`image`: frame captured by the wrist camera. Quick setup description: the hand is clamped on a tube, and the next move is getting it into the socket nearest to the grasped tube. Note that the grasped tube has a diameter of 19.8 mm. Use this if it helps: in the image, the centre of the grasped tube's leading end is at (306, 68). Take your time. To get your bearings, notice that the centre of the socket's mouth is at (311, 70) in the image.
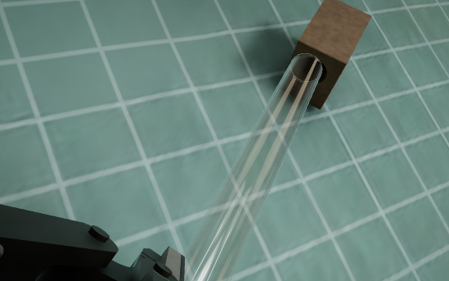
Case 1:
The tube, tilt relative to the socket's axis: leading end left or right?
left
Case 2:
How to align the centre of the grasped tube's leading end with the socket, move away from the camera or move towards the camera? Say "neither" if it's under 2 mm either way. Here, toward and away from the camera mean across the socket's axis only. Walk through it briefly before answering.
Leading end at (306, 68), socket at (311, 70)
Gap along the axis ≈ 14.4 mm
Pushed straight in, it lands at (314, 53)
Its miss has a component of 15.9 px towards the camera
Scale that way ≈ 1.22 px/mm
Offset = 15.9 / 1.22 = 13.0 mm
So: away
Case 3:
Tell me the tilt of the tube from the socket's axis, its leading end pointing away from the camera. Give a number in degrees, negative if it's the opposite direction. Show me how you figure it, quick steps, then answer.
Leading end at (306, 68)
50 mm back along its center line: (284, 111)
If it were straight, that would be at (273, 123)
The difference has a component of 13.7 px towards the camera
At about 1.2 px/mm, that's 13.7 / 1.2 = 11.4 mm
Its tail end leans asin(11.4 / 50) = 13° that way, so its leading end points away from the camera
So: +13
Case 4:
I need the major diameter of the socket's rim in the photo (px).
32 px
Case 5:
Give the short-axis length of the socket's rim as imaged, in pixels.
24 px
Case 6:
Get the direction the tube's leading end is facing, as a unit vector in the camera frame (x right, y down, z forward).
[0.37, -0.61, 0.70]
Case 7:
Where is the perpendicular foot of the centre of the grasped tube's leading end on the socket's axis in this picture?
(303, 84)
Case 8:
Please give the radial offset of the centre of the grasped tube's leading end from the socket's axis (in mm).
13.6 mm
